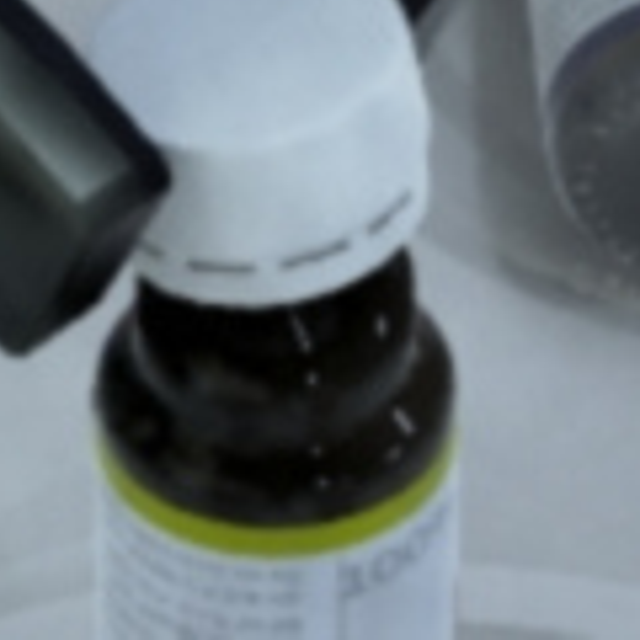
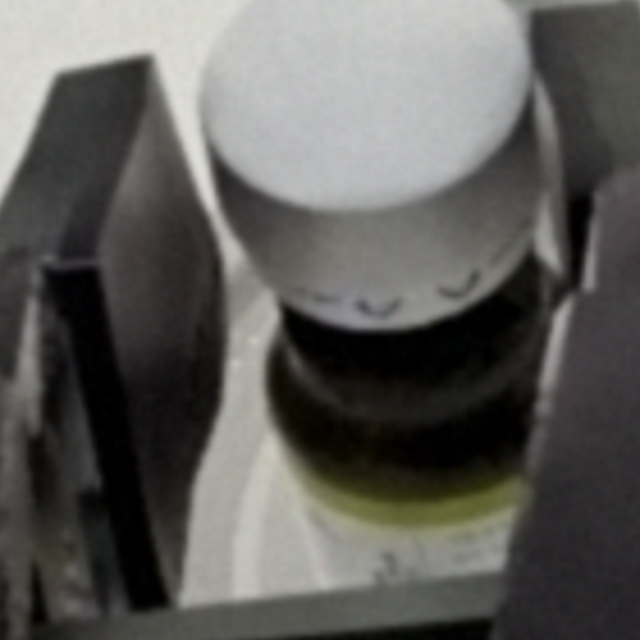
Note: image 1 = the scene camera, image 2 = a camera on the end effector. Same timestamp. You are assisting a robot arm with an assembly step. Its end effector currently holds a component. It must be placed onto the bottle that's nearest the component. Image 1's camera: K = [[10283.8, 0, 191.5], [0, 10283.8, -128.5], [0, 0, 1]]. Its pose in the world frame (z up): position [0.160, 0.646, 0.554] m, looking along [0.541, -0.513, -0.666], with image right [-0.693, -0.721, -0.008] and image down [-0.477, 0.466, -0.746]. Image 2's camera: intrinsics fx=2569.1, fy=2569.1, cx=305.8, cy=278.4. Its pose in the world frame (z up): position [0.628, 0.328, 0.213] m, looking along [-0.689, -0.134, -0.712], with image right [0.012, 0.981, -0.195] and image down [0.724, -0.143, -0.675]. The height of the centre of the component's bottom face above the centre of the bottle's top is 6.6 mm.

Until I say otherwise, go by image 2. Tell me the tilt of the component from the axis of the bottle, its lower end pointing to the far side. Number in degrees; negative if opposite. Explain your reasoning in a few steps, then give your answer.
Lower end at [389, 202]
10 mm back along its center line: [370, 109]
If it were straight, that would be at [362, 93]
The difference has a component of 15.9 px to the near side
At about 10.48 px/mm, that's 15.9 / 10.48 = 1.5 mm
Its upper end leans asin(1.5 / 10) = 9° that way, so its lower end points to the far side
=> 9
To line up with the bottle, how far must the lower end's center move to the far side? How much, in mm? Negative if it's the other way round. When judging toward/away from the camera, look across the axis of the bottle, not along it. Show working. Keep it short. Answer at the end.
Image 2: lower end at [389, 202], bottle at [404, 267]
Image 1: lower end at [271, 204], bottle at [274, 279]
Let g be the gap along the axis, d the offset away from image 2's camera, and s the offset to the right in image 2
s ≈ 0.1 mm
In image 2 it looks 4.5 mm out along the axis: 0.7 g + 0.72 d = 4.5
In image 1 it looks 4.8 mm out along the axis: 0.72 g - 0.43 d - 0.55 s = 4.8
Solving: g = 6.6 mm, d = -0.2 mm
=> 0.2
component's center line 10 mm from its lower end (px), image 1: [249, 85]
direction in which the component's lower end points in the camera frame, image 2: [0.15, 0.57, 0.81]
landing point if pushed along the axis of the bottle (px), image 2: [405, 269]
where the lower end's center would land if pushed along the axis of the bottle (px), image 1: [271, 278]
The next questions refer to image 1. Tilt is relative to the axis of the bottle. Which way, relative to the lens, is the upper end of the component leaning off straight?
Away from the lens
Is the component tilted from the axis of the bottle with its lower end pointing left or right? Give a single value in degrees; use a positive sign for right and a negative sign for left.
8
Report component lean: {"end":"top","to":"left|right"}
{"end":"top","to":"left"}
